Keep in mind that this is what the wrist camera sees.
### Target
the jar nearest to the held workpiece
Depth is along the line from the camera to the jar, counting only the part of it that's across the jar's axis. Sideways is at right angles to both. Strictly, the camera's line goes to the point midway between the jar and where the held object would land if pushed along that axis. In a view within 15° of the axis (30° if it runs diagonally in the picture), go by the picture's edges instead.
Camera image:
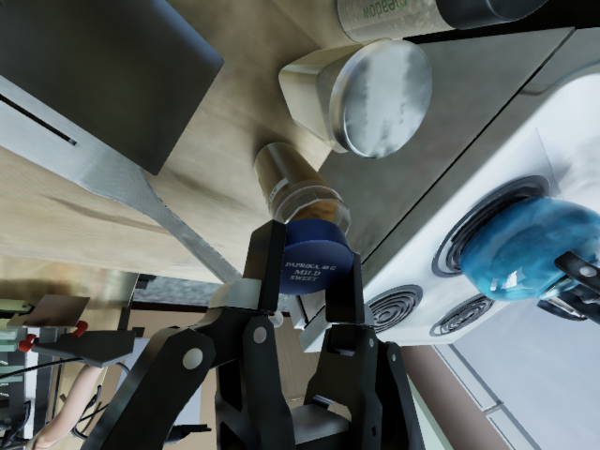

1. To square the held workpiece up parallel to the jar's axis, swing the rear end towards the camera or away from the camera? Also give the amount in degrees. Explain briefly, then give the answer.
If it were straight, the held workpiece would be seen about 48° from end-on
It's seen about 51° from end-on
Its rear end leans 51 - 48 = 3° away from the camera, so its leading end points towards the camera
=> Towards, 3°
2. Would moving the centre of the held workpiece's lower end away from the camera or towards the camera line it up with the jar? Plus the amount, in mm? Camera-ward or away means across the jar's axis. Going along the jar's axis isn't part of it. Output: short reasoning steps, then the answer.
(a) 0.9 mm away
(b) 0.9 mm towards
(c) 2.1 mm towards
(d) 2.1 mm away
Leading end at (303, 251), jar at (317, 230)
Gap along the axis ≈ 6.9 mm
Pushed straight on, it lands at (299, 243)
Its miss has a component of 2.6 px away from the camera
Scale that way ≈ 1.24 px/mm
Offset = 2.6 / 1.24 = 2.1 mm
=> c
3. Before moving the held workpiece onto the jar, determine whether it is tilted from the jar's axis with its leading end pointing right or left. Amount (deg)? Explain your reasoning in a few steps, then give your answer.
Leading end at (303, 251)
10 mm back along its center line: (306, 266)
If it were straight, that would be at (309, 264)
The difference has a component of 3.1 px left
At about 1.94 px/mm, that's 3.1 / 1.94 = 1.6 mm
Its rear end leans asin(1.6 / 10) = 9° that way, so its leading end points right
=> Right, 9°
